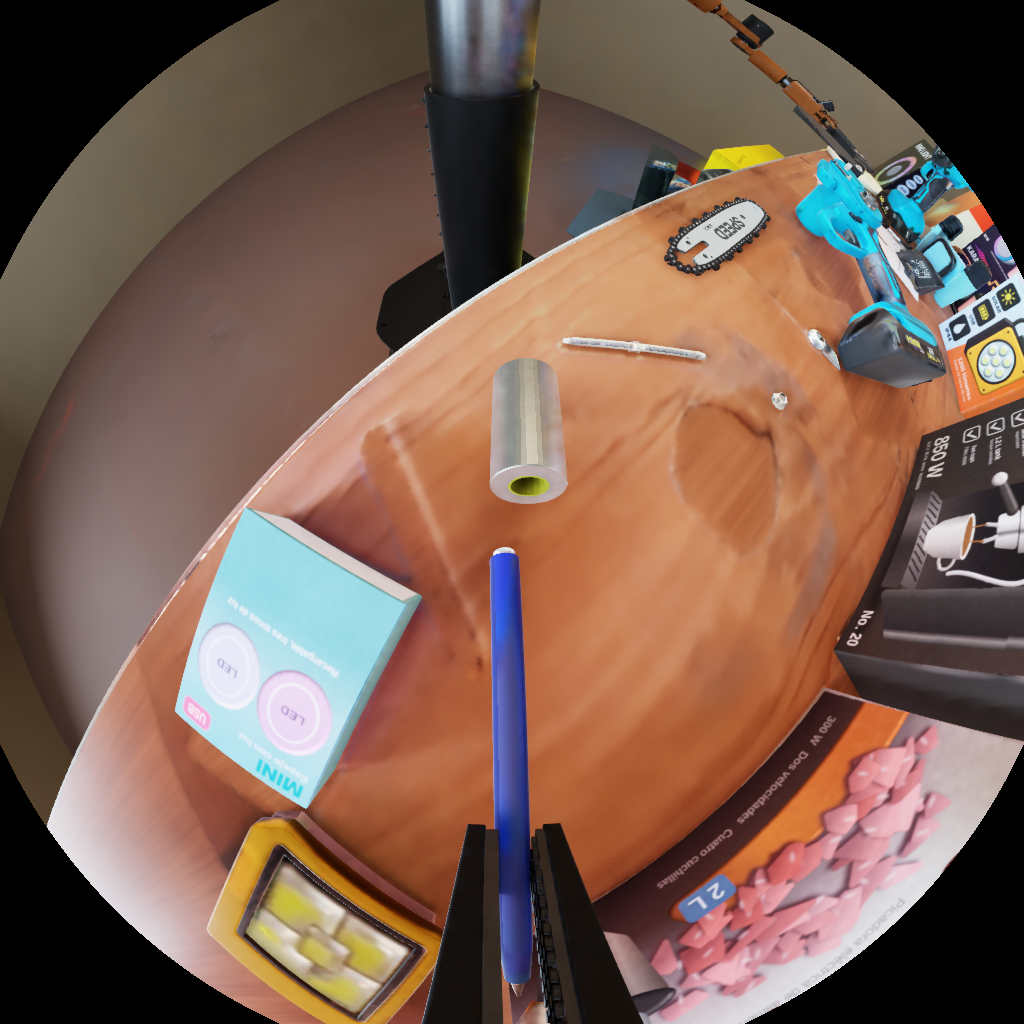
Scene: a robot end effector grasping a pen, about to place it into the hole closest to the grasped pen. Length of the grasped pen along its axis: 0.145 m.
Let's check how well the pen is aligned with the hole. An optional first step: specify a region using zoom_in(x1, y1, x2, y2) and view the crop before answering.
zoom_in(400, 420, 620, 640)
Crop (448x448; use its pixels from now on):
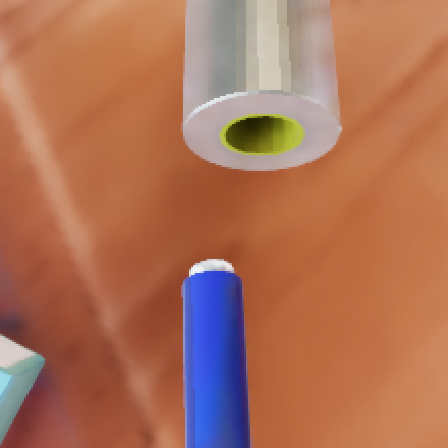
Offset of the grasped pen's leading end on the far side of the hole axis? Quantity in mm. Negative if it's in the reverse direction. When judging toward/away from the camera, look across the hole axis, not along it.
-4.0
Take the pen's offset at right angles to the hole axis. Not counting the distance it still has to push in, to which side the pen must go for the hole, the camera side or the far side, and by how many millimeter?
To the far side, 4.0 mm.
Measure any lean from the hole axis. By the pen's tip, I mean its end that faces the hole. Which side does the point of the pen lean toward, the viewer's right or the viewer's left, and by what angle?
The viewer's left, 2°
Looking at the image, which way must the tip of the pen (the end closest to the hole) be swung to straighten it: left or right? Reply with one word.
right
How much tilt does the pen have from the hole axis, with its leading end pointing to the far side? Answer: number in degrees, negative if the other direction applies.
7
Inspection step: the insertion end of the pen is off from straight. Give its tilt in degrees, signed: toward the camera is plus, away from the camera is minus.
-7°
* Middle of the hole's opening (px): (262, 135)
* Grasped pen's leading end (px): (212, 269)
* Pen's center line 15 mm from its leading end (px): (214, 358)
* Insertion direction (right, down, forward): [0.00, -0.90, 0.43]
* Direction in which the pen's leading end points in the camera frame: [-0.03, -0.84, 0.55]
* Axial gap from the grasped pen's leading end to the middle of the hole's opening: 26.2 mm
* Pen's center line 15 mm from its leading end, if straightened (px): (212, 362)
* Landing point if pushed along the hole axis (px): (213, 124)
